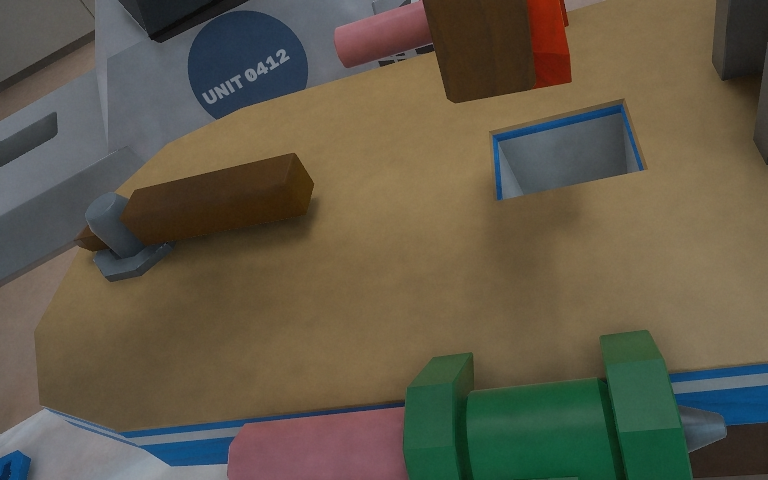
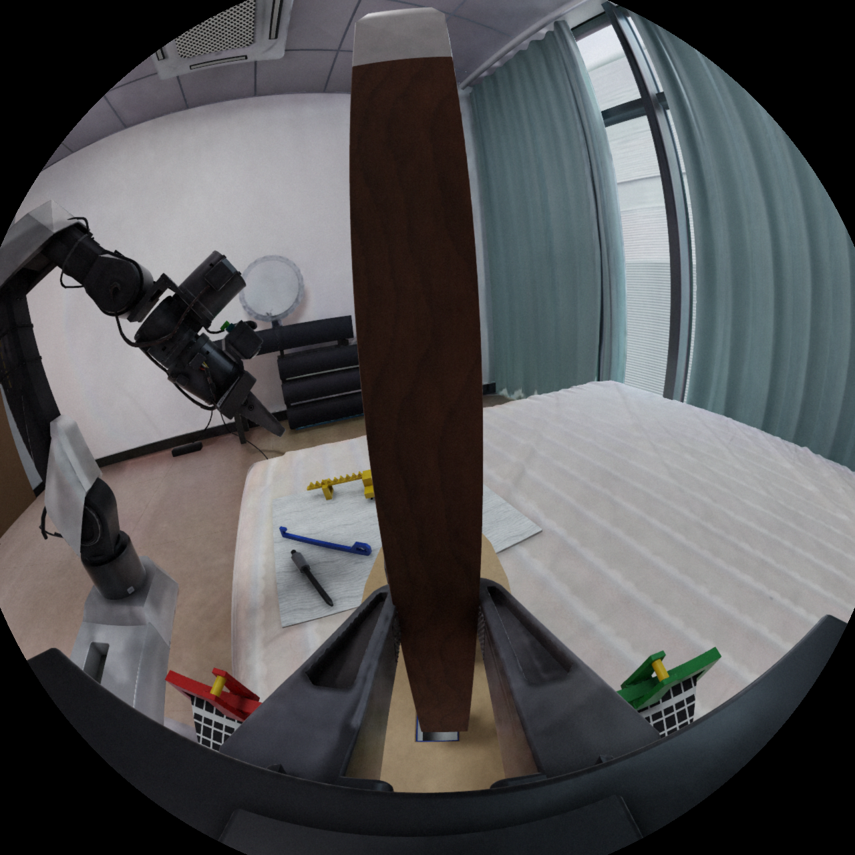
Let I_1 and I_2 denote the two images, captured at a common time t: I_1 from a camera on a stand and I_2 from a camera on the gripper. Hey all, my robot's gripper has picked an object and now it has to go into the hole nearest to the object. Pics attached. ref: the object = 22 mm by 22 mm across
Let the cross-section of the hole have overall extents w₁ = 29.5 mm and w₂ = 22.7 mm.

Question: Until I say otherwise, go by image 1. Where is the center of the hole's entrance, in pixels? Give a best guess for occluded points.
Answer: [560, 148]
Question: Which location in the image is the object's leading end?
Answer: [507, 63]
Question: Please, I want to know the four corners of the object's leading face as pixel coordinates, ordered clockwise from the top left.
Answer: [452, 44], [560, 22], [572, 85], [450, 107]
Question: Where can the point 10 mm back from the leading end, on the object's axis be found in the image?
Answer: [500, 16]
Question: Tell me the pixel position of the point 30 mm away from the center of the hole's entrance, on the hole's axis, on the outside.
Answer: [537, 32]
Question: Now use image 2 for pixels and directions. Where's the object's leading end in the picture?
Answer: [444, 714]
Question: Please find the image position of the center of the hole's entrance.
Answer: [437, 718]
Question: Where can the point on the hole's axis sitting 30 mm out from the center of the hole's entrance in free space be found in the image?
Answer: [434, 703]
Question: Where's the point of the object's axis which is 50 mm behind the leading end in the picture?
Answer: [442, 670]
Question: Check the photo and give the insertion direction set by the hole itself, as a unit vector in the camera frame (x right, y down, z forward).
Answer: [0.07, 0.93, 0.36]
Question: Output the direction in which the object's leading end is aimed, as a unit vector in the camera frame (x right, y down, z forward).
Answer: [0.06, 0.96, 0.29]
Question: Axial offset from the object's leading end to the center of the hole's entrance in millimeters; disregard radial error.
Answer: 28.5 mm
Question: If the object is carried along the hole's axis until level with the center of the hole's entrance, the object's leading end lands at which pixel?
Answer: [446, 727]
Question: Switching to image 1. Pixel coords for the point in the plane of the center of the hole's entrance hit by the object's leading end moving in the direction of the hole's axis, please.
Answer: [534, 170]
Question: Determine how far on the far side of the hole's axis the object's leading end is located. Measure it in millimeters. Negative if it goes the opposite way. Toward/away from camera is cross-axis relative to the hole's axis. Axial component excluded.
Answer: -5.0
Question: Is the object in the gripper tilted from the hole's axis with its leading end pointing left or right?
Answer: left
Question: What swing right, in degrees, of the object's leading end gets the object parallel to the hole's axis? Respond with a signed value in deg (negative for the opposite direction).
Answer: 5
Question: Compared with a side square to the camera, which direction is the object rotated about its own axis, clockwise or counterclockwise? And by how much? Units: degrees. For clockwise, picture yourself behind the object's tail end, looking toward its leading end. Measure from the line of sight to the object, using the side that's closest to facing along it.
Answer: clockwise, 2 degrees
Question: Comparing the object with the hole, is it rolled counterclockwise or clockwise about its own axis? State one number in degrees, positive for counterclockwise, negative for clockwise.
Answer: -1
